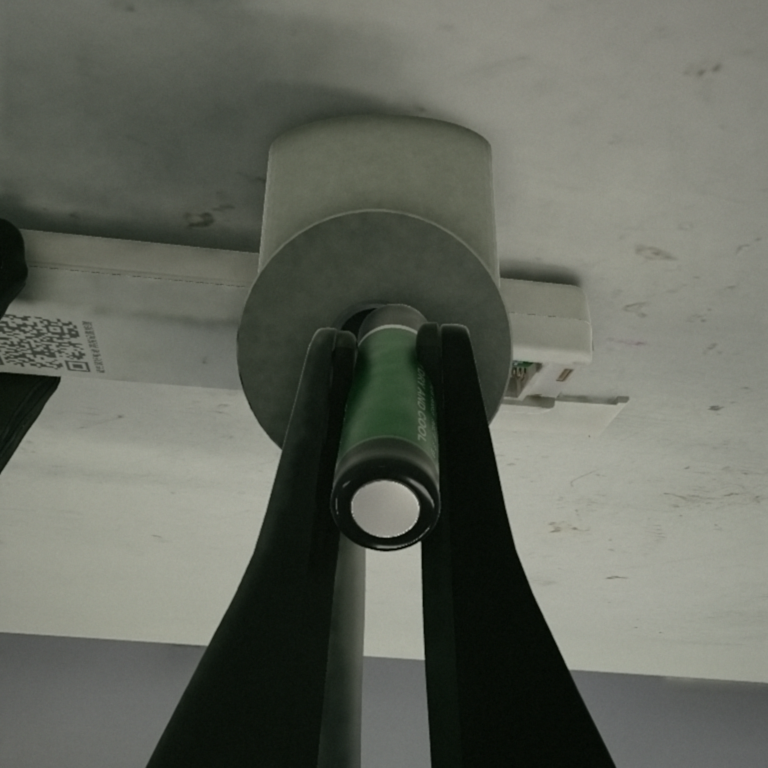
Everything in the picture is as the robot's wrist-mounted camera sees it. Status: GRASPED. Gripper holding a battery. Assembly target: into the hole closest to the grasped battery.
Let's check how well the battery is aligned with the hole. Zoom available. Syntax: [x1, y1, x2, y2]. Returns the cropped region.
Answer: [240, 210, 580, 550]
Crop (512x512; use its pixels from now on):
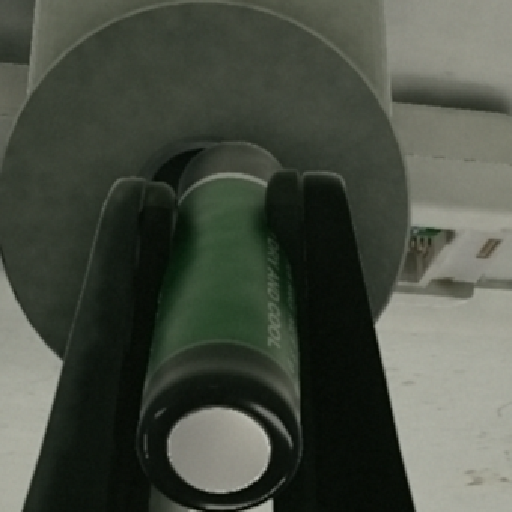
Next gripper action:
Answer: Tilt the battery's tail end 23.2° toward the top of the picture, pivoting on its leading end. Shift the battery 3.6 mm to the left and 1.8 mm toward the bottom of the picture. Then slide it straight in.
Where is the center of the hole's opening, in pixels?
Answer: (202, 208)
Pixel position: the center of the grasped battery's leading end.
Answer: (234, 186)
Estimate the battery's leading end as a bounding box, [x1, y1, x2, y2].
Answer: [181, 136, 287, 234]
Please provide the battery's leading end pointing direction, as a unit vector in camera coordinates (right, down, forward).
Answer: [0.03, -0.42, 0.91]
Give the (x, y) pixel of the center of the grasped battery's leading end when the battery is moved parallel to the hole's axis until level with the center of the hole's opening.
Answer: (236, 191)
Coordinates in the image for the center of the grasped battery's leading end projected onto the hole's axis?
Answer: (195, 206)
